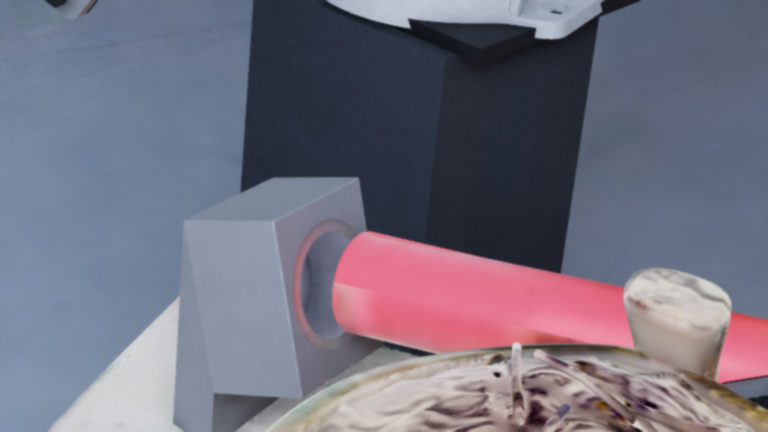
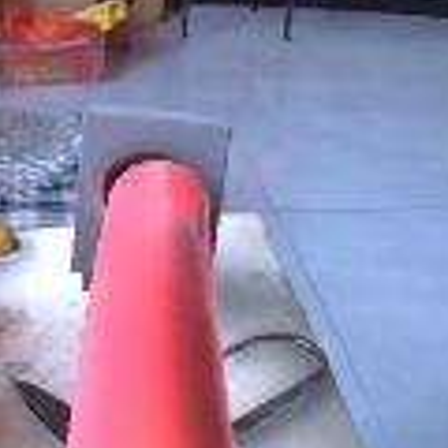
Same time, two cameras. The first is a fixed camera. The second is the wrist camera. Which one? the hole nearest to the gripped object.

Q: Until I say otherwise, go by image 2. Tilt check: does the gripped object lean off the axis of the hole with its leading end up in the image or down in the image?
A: up

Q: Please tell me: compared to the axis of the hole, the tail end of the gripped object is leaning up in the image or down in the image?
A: down

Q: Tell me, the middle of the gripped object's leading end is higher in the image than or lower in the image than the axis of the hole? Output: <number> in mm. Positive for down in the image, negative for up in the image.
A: 0

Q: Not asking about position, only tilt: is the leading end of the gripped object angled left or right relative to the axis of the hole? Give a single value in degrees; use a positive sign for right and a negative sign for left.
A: 0
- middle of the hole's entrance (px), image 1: x=331, y=285
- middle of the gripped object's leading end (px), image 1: x=357, y=281
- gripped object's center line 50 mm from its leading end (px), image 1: x=483, y=309
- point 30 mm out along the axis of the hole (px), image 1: x=403, y=287
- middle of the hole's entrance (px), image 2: x=148, y=201
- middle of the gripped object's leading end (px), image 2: x=158, y=205
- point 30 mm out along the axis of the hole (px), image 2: x=147, y=218
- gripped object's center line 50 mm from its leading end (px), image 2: x=158, y=268
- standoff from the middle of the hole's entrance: 9 mm
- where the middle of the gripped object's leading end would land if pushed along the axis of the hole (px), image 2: x=158, y=200
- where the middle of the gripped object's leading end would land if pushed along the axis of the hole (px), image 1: x=337, y=281

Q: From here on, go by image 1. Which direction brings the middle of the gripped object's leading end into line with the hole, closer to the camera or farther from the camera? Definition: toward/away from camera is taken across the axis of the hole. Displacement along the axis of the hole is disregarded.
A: closer
